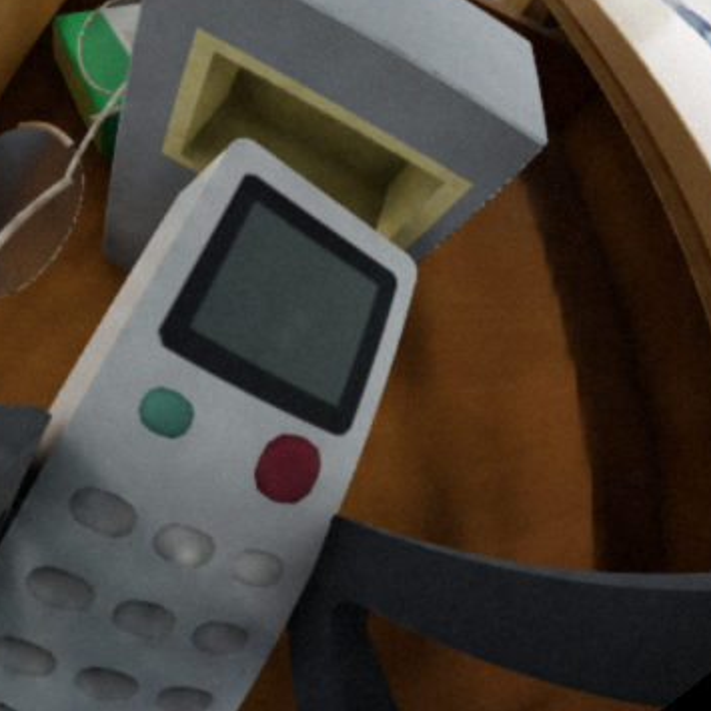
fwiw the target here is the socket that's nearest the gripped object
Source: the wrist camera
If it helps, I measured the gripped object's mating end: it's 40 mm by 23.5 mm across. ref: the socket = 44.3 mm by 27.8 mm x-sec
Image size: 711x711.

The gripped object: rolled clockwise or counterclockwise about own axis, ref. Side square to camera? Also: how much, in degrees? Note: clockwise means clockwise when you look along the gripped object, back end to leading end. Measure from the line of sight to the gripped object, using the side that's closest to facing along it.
Clockwise, 22°
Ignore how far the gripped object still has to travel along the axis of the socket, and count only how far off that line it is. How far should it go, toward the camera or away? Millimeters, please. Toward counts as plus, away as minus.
+6.4 mm
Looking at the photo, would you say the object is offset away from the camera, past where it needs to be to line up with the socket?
Yes
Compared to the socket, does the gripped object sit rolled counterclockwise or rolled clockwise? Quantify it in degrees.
Clockwise, 14°
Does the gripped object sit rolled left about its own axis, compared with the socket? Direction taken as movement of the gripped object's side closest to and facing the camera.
No
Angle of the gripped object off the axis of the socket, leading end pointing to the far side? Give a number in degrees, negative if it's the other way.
-8
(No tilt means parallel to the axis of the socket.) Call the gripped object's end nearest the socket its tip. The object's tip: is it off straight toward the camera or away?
Toward, by 8°.
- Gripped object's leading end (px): (299, 223)
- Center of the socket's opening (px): (300, 167)
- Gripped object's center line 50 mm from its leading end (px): (174, 486)
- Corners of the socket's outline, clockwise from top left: (214, 50), (445, 182), (367, 259), (180, 154)
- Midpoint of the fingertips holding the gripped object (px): (175, 509)
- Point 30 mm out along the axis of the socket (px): (230, 300)
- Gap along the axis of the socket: 6.6 mm
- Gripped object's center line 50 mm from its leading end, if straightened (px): (168, 483)
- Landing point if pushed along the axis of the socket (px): (310, 198)
